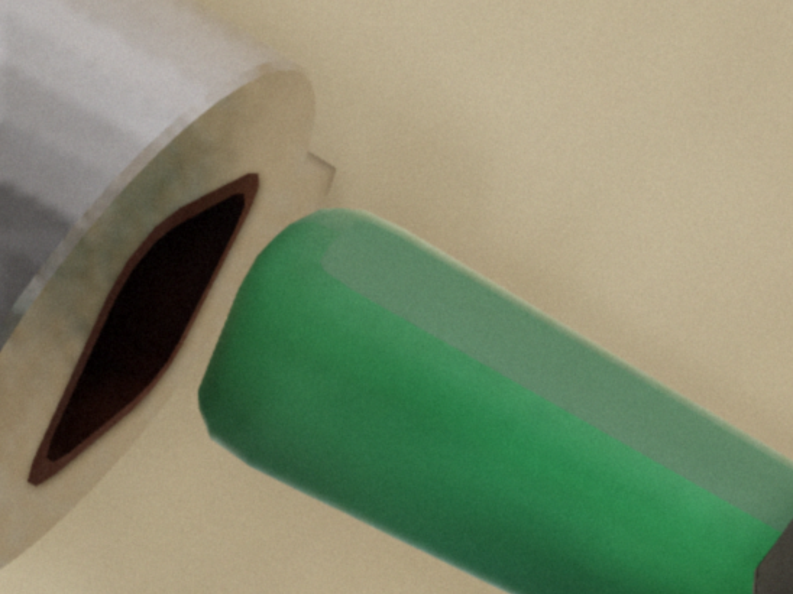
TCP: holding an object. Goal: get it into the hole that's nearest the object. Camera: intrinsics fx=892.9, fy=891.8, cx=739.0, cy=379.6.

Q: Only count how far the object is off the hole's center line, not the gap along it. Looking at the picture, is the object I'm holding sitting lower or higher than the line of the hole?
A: higher
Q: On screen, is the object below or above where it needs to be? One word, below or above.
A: above
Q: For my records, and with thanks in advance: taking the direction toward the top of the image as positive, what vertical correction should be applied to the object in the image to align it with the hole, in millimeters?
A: -5.6 mm
